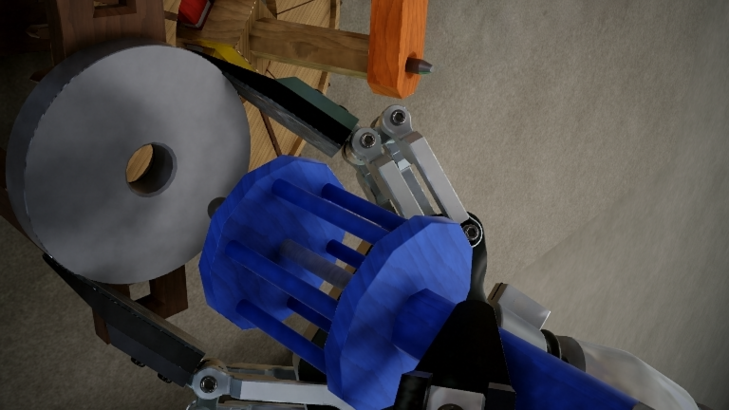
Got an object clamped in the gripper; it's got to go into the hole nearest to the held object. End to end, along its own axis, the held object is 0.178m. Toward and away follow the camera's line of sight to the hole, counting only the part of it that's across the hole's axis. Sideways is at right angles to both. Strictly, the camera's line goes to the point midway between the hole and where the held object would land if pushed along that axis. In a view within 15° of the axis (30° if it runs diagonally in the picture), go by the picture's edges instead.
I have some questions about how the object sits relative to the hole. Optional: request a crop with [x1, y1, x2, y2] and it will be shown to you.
[60, 100, 290, 330]
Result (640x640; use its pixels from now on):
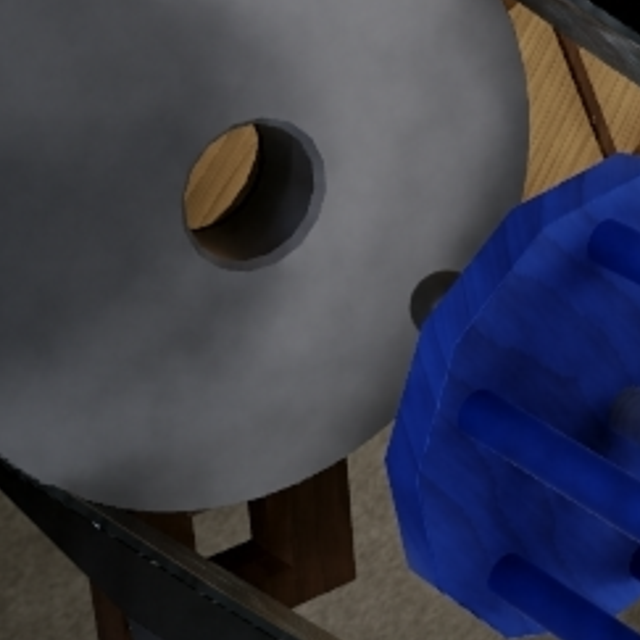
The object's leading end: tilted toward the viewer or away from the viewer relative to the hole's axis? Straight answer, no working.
Toward
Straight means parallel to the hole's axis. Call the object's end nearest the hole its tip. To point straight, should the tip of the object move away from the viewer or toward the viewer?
away
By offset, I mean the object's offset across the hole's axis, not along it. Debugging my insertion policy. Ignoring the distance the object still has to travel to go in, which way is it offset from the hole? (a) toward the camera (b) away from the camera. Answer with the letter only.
b
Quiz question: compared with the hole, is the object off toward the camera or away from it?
Away from it
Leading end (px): (424, 294)
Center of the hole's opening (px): (255, 194)
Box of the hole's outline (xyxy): [187, 123, 320, 265]
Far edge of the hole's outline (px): (308, 225)
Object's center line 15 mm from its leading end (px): (514, 345)
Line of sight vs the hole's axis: 36 deg
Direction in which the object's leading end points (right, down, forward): [-0.74, -0.35, 0.57]
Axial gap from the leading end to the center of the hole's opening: 0.0307 m
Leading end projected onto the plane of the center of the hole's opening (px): (271, 206)
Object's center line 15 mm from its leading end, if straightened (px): (509, 342)
